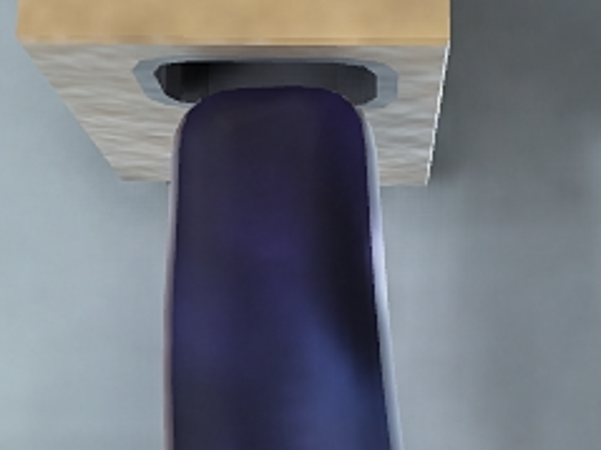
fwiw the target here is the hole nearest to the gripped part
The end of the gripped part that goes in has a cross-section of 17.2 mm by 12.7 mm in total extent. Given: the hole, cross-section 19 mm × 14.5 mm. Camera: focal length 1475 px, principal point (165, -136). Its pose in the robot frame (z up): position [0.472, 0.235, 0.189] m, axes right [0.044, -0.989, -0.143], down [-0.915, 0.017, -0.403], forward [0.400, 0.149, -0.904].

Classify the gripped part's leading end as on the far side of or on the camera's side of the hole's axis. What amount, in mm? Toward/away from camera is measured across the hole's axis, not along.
Camera's side, 3.3 mm
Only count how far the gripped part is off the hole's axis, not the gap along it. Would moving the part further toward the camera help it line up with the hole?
No
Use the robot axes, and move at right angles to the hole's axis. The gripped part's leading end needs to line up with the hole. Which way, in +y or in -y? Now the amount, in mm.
+y, 0.7 mm
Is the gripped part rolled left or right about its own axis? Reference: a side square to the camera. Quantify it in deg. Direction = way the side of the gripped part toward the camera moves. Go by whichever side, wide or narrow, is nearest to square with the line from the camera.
Left, 2°
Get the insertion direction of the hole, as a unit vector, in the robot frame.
[1.00, 0.00, 0.00]
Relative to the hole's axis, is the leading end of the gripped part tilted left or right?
Left
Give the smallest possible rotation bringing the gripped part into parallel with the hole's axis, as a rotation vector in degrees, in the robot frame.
[0, -7, -4]
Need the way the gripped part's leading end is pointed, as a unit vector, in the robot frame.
[0.99, 0.06, -0.12]
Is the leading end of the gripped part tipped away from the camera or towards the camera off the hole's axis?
Away
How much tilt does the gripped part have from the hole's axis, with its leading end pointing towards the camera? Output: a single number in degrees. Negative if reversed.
-7
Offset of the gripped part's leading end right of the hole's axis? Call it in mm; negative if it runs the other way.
0.4
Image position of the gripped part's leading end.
(271, 100)
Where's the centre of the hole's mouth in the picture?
(266, 84)
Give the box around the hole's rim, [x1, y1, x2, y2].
[154, 61, 376, 106]
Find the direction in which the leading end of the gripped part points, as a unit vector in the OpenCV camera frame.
[0.00, -0.86, 0.52]
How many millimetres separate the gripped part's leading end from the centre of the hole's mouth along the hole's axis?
2.3 mm
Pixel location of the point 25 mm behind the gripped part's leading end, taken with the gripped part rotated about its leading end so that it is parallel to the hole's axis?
(266, 416)
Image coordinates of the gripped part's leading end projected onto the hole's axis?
(266, 110)
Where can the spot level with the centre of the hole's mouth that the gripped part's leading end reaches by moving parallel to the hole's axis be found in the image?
(272, 74)
